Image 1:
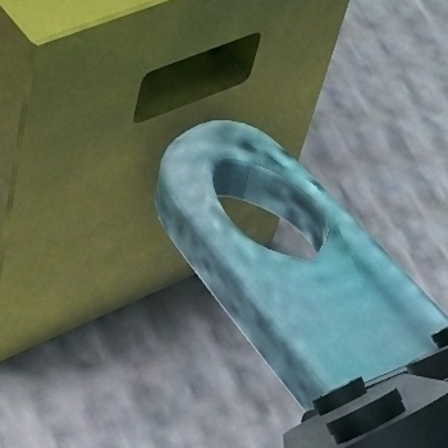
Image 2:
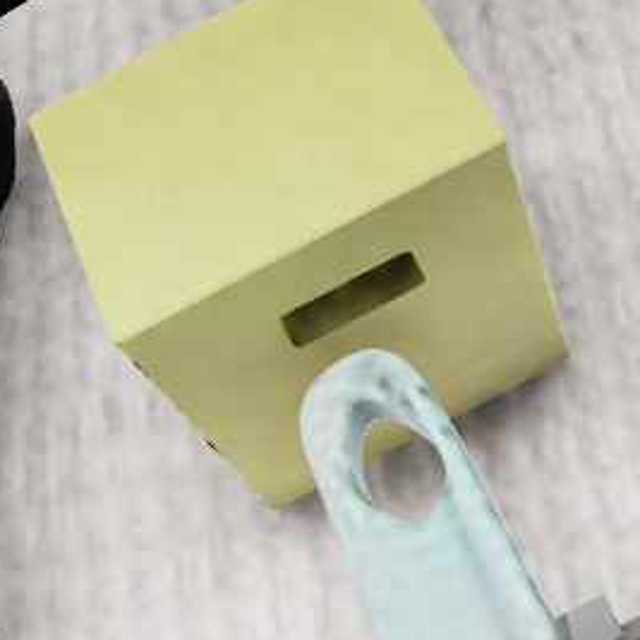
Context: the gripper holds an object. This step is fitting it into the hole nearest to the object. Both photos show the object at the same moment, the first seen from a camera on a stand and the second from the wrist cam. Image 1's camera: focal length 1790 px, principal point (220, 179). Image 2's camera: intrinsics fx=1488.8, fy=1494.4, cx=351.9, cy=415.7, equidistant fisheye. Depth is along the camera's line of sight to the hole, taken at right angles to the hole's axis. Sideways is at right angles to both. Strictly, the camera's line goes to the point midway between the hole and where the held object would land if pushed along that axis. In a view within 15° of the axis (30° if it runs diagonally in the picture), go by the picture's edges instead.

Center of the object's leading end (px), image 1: (188, 145)
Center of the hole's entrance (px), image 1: (197, 77)
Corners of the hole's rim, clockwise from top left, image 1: (142, 74), (262, 29), (248, 80), (131, 125)
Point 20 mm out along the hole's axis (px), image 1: (284, 172)
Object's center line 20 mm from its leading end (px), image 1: (274, 243)
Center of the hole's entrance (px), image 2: (352, 300)
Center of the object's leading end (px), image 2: (349, 369)
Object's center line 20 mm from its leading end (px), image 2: (405, 490)
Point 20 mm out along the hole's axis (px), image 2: (411, 419)
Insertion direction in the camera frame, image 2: [-0.39, -0.81, 0.45]
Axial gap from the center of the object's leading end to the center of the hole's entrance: 6.3 mm
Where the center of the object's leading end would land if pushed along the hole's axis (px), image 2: (331, 333)
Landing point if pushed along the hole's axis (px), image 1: (163, 116)
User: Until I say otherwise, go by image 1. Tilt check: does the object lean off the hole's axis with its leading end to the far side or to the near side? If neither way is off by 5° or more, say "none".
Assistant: none
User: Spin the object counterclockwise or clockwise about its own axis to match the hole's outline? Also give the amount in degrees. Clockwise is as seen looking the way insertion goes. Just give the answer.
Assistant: Clockwise, 3°
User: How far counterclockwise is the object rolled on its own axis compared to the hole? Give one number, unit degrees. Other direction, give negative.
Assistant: +3
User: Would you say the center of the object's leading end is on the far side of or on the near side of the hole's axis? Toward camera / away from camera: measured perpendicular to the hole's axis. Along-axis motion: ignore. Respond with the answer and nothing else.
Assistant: Far side
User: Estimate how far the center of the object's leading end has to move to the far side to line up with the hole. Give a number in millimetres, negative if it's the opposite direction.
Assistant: -1.5
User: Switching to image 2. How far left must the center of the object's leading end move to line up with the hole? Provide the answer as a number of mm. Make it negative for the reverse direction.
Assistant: -4.6
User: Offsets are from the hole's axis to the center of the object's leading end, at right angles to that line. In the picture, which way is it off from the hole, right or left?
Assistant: left
